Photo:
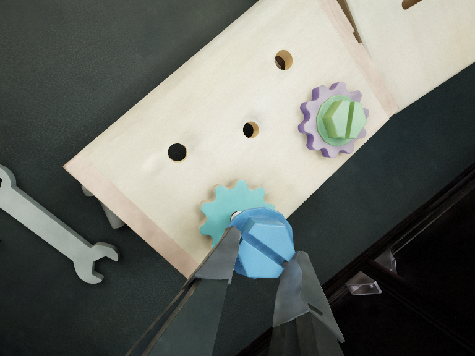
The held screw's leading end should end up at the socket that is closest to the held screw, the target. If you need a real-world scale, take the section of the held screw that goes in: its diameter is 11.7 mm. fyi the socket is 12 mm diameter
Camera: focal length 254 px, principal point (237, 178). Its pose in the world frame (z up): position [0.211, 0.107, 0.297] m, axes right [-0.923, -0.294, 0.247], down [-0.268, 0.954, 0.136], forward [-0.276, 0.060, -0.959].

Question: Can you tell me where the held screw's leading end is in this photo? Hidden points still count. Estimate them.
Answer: (238, 218)

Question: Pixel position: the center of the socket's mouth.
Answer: (238, 219)

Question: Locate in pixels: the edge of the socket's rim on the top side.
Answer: (238, 210)

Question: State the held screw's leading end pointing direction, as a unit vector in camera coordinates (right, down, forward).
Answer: [-0.20, -0.07, 0.98]

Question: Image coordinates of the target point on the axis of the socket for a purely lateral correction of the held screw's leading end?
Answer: (240, 220)

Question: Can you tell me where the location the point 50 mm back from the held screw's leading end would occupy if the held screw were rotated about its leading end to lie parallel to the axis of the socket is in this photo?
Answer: (265, 249)

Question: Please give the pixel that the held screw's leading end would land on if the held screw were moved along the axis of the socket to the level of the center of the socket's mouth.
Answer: (237, 217)

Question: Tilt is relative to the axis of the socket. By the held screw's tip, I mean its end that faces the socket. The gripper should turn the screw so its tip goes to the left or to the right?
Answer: So the tip goes to the left.

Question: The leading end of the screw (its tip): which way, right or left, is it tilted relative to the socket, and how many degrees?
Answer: Right, 3°

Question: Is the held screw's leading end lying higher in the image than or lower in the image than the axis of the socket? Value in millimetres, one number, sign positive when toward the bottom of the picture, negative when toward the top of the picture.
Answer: -1

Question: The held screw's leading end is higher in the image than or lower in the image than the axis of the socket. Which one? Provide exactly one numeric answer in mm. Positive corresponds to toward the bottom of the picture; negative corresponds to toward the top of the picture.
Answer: -1

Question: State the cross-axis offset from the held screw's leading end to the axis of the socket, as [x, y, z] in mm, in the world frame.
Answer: [-1.3, 1.1, 0.0]

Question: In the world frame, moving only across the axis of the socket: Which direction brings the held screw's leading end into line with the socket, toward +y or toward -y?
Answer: +y

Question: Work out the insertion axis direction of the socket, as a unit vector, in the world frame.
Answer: [0.00, 0.00, -1.00]

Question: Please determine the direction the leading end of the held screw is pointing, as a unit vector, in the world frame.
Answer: [-0.06, 0.05, -1.00]

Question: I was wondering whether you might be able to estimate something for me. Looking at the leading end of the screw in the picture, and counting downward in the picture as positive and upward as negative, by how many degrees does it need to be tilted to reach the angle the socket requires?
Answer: -4°

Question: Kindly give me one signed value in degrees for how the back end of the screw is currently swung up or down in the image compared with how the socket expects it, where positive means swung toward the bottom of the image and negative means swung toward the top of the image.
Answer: -4°

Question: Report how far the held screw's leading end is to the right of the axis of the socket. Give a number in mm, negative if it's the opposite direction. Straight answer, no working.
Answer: -1
